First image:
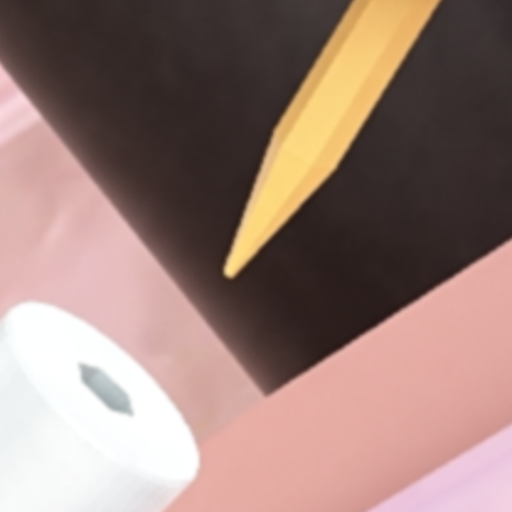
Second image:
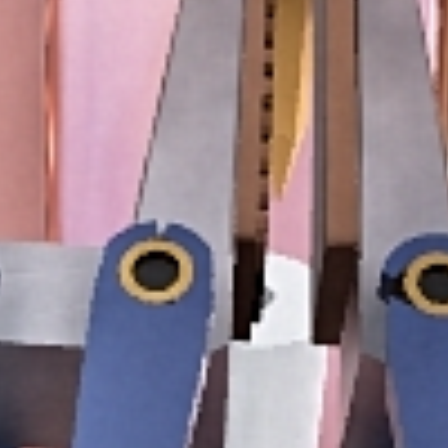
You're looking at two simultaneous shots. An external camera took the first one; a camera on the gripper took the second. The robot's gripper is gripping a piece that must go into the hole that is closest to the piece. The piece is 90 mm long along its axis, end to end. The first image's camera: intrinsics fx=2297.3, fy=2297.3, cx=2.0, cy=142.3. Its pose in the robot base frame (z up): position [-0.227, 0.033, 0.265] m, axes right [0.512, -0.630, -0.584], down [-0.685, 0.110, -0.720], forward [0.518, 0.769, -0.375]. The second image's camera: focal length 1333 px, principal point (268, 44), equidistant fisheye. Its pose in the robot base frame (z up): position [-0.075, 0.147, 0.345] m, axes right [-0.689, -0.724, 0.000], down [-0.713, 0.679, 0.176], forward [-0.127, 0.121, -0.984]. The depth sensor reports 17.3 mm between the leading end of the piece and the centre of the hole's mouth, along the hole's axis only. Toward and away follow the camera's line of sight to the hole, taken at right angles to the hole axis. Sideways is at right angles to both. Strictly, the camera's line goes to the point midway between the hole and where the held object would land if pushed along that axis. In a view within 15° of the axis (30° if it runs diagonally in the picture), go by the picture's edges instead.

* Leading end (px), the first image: (228, 274)
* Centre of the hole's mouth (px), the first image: (105, 389)
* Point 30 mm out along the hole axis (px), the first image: (315, 163)
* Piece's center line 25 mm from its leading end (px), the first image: (367, 47)
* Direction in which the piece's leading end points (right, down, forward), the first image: [-0.46, 0.82, 0.35]
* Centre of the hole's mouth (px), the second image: (252, 295)
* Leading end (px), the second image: (278, 198)
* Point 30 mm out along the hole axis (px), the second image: (263, 118)
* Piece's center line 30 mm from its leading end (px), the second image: (290, 27)
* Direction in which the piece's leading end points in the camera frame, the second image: [-0.05, 0.80, 0.60]
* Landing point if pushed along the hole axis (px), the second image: (271, 296)
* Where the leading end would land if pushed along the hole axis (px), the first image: (107, 403)
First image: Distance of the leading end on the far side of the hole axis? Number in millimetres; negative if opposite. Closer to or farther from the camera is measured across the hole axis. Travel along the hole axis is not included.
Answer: -2.6
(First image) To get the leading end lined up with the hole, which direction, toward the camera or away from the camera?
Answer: Away
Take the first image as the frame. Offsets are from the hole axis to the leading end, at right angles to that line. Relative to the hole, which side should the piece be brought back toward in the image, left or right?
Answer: Left
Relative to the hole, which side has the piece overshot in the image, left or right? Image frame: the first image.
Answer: Right
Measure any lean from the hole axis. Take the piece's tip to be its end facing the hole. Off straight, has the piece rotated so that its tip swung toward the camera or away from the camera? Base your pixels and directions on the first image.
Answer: Away from the camera
